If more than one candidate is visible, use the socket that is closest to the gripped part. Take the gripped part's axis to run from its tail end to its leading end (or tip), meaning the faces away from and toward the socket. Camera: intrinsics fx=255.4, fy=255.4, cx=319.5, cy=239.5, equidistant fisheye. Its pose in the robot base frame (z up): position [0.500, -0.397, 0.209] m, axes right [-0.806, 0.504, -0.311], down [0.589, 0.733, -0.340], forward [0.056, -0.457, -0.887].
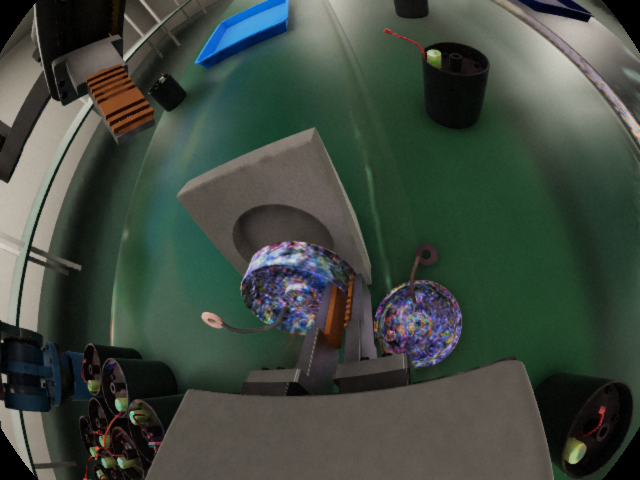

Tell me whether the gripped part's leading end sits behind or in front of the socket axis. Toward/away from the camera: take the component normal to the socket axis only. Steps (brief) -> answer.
Leading end at [303, 282], socket at [282, 246]
Gap along the axis ≈ 33.8 mm
Pushed straight in, it lands at [308, 246]
Its miss has a component of 5.7 px toward the viewer
Scale that way ≈ 0.91 px/mm
Offset = 5.7 / 0.91 = 6.3 mm
So: In front
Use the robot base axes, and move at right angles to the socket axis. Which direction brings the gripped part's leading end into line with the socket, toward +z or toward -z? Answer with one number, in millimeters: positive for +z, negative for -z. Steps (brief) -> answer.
Move to the right ≈ -19.9 mm, along [-0.66, 0.60, -0.45]
Move away from the viewer ≈ 6.3 mm, along [0.61, 0.08, -0.78]
z: -19.9 × -0.45 + 6.3 × -0.78 = 4.0 mm
So: 4.0
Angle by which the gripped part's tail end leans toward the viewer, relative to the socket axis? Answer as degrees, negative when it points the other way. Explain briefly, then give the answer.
If it were straight, the gripped part would be seen about 54° from end-on
It's seen about 50° from end-on
Its tail end leans 54 - 50 = 4° toward the viewer, so its leading end points away from the viewer
So: 4
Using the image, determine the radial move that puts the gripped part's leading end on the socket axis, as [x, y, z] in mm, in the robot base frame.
[17.0, -11.5, 4.1]
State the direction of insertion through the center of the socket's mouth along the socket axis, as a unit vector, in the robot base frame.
[-0.44, -0.79, -0.42]
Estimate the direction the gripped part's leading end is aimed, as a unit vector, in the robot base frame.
[-0.44, -0.73, -0.52]
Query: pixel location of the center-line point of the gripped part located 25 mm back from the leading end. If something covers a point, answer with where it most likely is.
[295, 313]
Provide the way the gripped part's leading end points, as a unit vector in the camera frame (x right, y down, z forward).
[0.15, -0.62, 0.77]
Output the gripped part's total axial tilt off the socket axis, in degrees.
6 degrees
